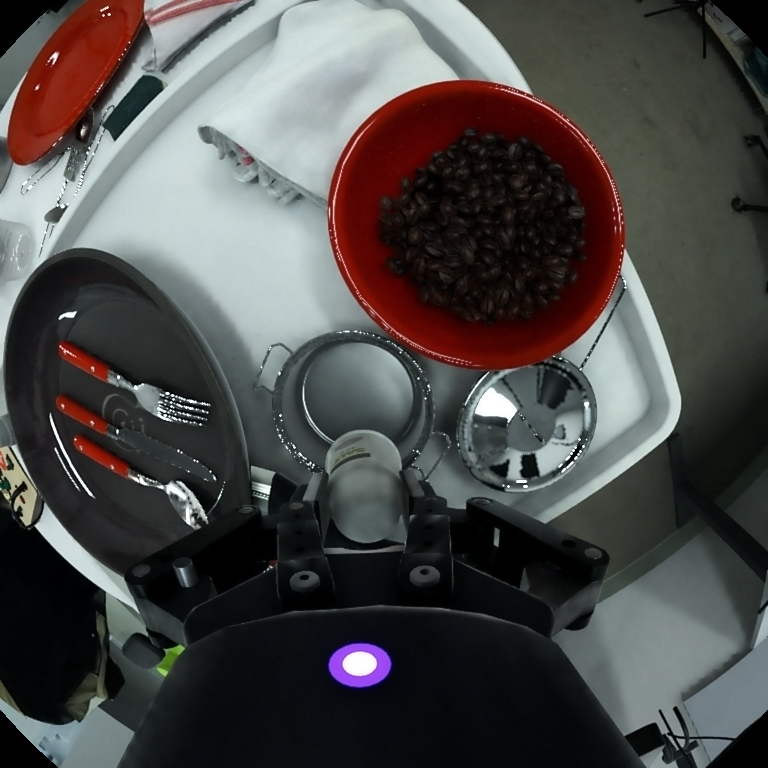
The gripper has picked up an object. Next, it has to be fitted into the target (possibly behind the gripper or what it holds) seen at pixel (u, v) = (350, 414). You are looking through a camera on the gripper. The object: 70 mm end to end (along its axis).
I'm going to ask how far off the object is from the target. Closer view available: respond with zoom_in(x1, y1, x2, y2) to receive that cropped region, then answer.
zoom_in(180, 250, 620, 690)
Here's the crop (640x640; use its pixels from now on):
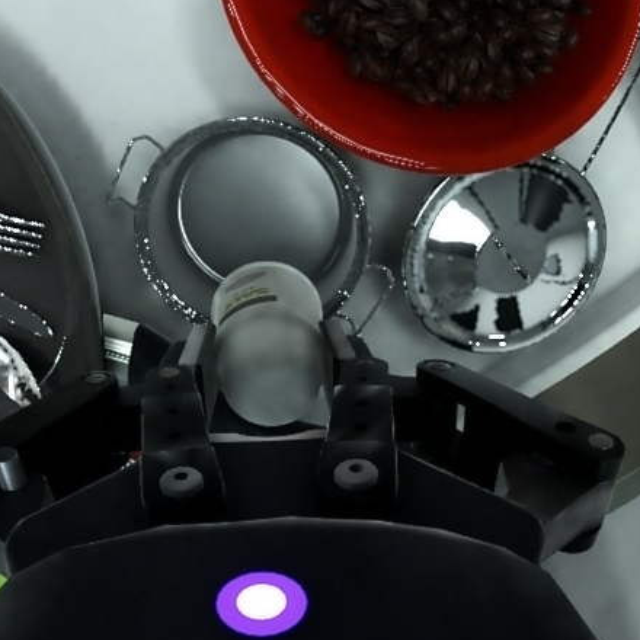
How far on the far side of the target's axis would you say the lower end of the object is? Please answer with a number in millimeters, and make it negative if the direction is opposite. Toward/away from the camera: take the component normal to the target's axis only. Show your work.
Leading end at (266,314), target at (248,238)
Gap along the axis ≈ 6.6 mm
Pushed straight in, it lands at (268,306)
Its miss has a component of 58.4 px further from the camera
Scale that way ≈ 2.16 px/mm
Offset = 58.4 / 2.16 = 27.0 mm
Answer: 27.0
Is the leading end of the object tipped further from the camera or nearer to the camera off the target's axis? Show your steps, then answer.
Leading end at (266,314)
50 mm back along its center line: (270,362)
If it were straight, that would be at (249,385)
The difference has a component of 25.0 px nearer to the camera
At about 2.43 px/mm, that's 25.0 / 2.43 = 10.3 mm
Its rear end leans asin(10.3 / 50) = 12° that way, so its leading end points further from the camera
Answer: further
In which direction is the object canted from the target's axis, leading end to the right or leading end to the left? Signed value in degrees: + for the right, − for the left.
-5
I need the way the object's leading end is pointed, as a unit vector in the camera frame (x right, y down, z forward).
[-0.08, -0.09, 0.99]
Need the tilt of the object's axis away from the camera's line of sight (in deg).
19 deg
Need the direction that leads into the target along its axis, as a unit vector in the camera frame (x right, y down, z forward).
[0.06, -0.26, 0.96]
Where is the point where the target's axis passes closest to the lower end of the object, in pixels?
(245,244)
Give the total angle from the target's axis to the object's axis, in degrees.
13 deg
